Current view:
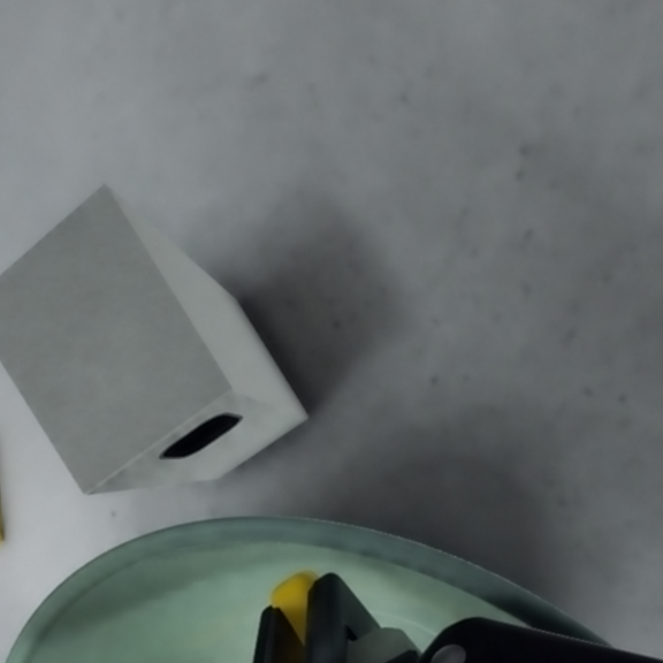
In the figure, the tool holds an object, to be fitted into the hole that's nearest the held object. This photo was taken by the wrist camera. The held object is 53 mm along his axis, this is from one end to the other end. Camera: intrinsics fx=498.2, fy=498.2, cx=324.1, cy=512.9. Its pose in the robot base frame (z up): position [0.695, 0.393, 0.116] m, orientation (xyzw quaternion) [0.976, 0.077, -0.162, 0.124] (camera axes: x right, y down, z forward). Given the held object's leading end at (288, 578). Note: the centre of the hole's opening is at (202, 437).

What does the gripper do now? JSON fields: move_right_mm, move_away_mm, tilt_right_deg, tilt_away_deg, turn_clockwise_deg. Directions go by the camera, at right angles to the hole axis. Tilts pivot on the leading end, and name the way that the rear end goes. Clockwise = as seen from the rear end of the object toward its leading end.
{"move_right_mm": 0.5, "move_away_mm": -2.3, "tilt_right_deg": -1, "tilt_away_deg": 7, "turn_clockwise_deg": 0}
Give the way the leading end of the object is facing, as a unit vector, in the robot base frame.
[-0.71, 0.70, -0.09]
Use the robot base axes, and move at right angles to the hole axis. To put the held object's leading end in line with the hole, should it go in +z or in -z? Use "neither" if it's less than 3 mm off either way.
neither
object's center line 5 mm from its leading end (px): (300, 596)
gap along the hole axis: 38 mm
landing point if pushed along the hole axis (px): (202, 440)
